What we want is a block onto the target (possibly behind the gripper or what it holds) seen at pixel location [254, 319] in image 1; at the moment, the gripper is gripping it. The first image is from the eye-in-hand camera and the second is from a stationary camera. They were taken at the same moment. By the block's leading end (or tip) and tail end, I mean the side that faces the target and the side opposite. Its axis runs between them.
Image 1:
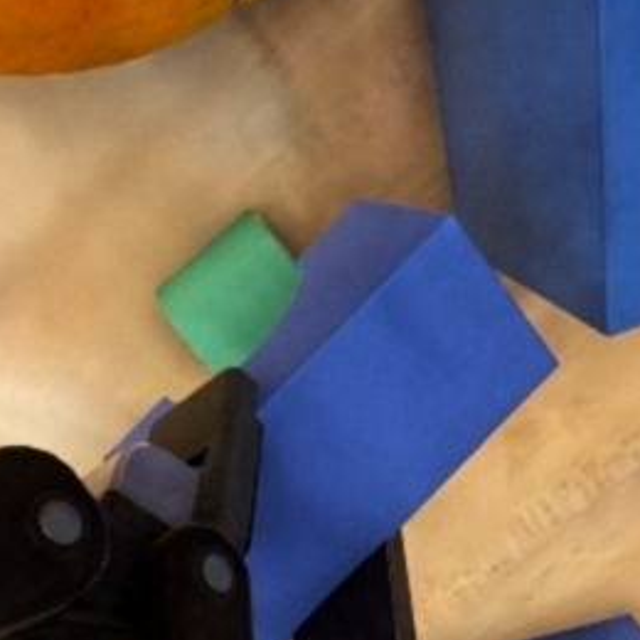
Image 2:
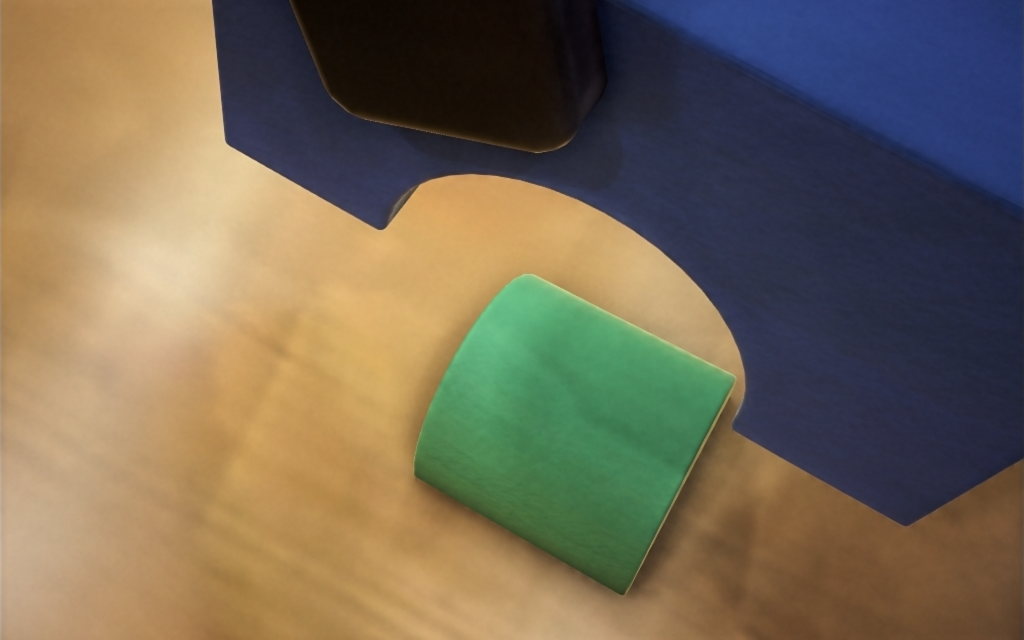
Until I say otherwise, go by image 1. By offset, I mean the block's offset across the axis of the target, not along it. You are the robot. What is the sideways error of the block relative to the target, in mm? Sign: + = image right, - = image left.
+1 mm
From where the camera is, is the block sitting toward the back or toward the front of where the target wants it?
back
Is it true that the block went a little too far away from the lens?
Yes
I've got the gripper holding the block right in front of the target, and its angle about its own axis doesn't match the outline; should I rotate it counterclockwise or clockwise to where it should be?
Rotate it 2° clockwise.
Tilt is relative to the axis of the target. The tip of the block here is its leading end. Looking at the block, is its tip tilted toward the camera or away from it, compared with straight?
away
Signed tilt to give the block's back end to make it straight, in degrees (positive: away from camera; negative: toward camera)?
+4°
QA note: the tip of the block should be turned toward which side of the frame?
Right
